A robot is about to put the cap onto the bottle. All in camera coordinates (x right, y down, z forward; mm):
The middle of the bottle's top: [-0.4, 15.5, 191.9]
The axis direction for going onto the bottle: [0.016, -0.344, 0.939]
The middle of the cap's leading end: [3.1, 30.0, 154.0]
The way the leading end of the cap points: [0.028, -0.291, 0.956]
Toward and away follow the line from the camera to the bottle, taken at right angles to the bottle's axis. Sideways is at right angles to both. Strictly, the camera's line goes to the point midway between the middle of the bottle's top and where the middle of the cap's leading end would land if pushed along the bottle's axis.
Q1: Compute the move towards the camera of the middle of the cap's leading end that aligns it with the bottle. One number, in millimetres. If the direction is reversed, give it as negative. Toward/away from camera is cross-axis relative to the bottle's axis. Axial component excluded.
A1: 0.5

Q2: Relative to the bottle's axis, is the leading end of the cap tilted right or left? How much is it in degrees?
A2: Right, 0.7 degrees

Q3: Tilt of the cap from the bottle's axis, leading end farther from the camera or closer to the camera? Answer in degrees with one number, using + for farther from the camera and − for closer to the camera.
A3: 3.2

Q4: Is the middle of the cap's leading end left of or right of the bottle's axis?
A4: Right
